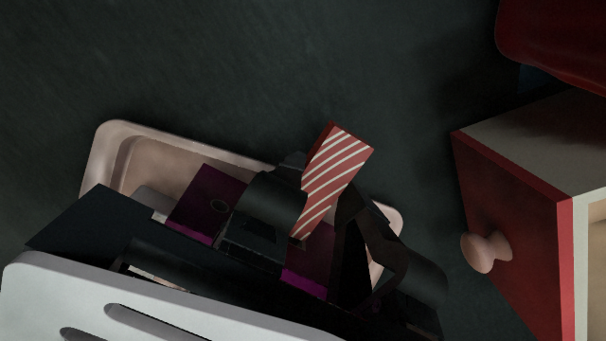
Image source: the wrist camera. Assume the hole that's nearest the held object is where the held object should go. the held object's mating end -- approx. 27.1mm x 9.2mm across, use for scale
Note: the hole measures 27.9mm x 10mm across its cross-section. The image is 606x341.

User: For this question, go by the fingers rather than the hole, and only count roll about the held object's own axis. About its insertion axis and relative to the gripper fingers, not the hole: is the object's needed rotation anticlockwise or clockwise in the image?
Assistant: clockwise

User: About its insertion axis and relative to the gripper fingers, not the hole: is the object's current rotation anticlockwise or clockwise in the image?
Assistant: anticlockwise

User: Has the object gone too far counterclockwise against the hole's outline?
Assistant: Yes
